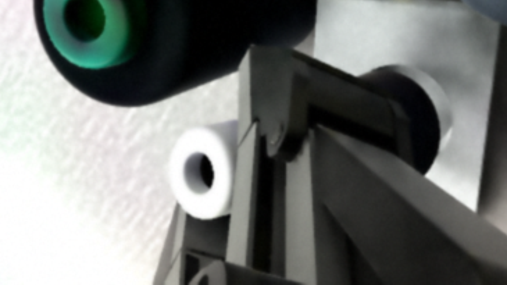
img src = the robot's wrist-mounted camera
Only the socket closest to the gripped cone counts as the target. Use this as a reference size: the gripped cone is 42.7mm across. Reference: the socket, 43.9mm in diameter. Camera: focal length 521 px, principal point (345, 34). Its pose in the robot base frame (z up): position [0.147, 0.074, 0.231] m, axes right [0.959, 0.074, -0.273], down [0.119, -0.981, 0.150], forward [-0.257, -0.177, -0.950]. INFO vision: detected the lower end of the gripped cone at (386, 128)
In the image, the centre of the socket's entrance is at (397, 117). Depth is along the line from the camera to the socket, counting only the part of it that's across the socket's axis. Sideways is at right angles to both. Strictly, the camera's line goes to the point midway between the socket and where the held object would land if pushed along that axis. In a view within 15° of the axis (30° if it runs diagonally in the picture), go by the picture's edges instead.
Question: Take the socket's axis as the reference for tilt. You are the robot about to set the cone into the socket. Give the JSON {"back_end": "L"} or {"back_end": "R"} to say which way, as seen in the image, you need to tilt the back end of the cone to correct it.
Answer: {"back_end": "R"}
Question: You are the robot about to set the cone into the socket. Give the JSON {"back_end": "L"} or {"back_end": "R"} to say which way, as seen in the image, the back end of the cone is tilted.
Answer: {"back_end": "L"}
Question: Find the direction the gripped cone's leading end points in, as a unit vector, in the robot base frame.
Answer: [0.28, -0.16, -0.95]
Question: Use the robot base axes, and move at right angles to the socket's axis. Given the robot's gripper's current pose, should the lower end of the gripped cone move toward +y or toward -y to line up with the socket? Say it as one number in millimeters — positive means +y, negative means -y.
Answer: -3
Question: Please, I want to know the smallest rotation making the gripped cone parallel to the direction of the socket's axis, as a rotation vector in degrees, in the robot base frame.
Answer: [9, 16, 0]
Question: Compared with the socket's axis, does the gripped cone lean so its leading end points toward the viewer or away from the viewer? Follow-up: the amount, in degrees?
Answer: away, 2°
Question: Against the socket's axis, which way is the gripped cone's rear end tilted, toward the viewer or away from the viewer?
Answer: toward
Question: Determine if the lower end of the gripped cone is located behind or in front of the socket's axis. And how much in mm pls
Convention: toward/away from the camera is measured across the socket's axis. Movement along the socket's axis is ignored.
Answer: in front, 3 mm
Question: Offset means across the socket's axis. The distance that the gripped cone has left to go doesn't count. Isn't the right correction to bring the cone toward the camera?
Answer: No
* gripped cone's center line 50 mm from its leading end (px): (307, 147)
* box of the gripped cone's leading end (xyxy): [337, 70, 442, 188]
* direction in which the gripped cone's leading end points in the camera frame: [0.52, 0.05, 0.86]
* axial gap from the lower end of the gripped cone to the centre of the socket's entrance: 24 mm
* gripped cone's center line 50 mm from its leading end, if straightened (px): (350, 187)
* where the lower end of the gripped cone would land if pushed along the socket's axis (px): (398, 109)
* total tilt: 19°
